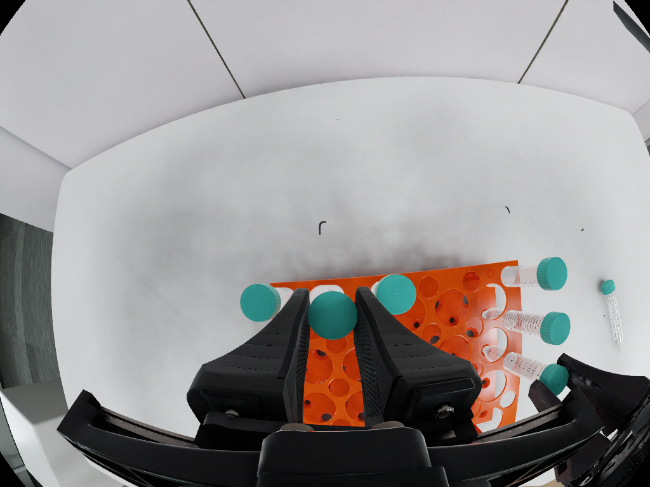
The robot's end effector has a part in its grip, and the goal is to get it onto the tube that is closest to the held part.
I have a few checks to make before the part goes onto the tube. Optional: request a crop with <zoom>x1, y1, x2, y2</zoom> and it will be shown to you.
<zoom>290, 250, 390, 350</zoom>
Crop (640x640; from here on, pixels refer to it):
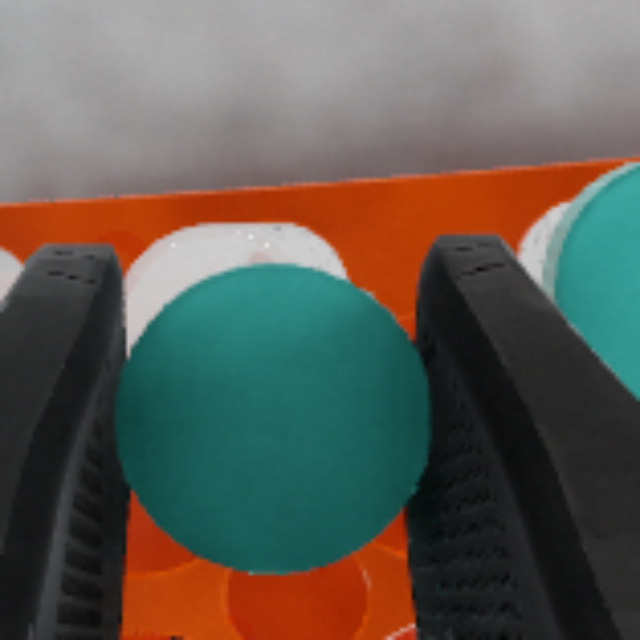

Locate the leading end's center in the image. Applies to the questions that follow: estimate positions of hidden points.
(270, 411)

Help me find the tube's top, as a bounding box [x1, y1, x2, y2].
[111, 223, 318, 428]

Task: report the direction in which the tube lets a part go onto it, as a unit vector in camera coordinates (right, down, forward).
[0.11, 0.15, 0.98]

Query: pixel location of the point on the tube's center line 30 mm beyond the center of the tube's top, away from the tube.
(159, 354)

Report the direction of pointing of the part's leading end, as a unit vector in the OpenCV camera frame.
[0.00, 0.20, 0.98]

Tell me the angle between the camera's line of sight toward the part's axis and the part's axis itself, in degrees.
4

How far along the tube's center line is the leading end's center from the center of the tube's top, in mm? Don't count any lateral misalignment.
Can't tell exactly from nearly end-on: probably 9 to 23 mm. A look from the side would settle it.

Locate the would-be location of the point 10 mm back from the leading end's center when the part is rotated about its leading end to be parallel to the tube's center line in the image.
(257, 427)

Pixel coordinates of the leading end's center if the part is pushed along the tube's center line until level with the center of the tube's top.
(286, 390)

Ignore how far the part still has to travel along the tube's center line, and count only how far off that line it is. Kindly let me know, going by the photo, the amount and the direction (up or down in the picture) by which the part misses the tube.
Down, 5.2 mm

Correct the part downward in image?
No

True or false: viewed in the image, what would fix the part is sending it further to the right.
False

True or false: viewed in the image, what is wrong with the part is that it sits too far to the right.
True

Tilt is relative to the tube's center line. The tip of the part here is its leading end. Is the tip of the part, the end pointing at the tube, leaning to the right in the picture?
No

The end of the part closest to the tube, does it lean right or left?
It leans left.

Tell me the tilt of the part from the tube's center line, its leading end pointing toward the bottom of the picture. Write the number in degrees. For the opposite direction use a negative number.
3

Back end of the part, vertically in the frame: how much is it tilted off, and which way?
3°, up
